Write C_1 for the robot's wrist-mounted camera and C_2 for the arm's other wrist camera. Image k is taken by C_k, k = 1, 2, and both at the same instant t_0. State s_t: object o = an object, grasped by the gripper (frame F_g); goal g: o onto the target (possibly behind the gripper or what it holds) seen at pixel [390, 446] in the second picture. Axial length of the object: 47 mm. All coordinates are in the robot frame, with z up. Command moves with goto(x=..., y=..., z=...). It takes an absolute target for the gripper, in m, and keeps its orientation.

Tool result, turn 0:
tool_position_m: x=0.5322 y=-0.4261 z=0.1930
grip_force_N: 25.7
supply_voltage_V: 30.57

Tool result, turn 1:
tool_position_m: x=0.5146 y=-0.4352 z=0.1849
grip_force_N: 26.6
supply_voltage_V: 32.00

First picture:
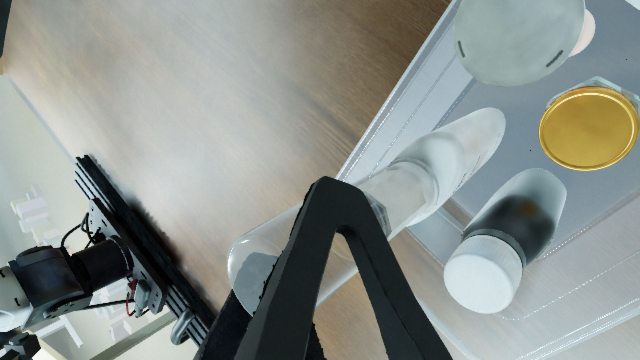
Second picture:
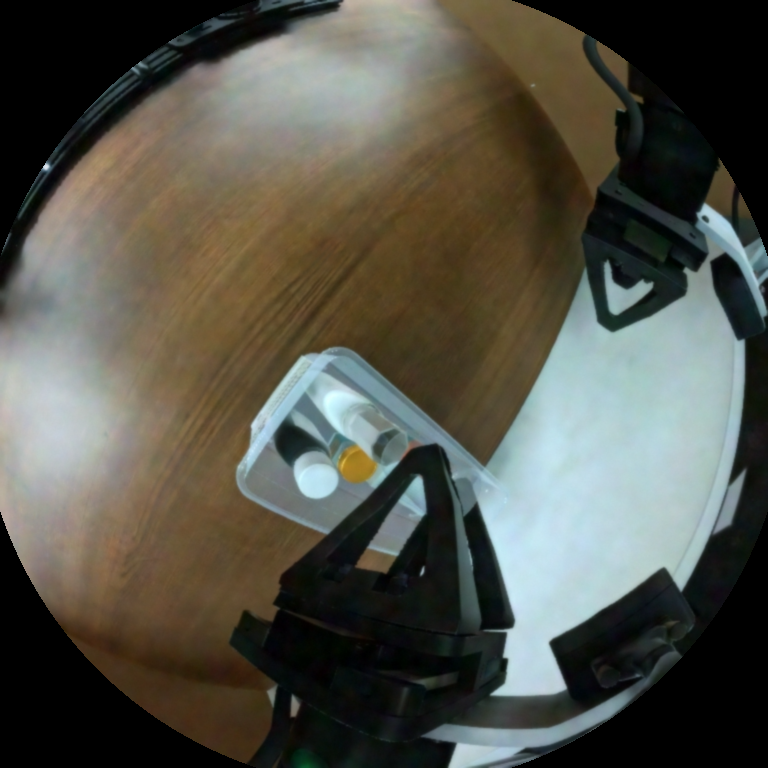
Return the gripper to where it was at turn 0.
goto(x=0.5322, y=-0.4261, z=0.1930)
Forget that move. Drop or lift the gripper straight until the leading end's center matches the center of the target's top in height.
goto(x=0.5146, y=-0.4352, z=0.1729)
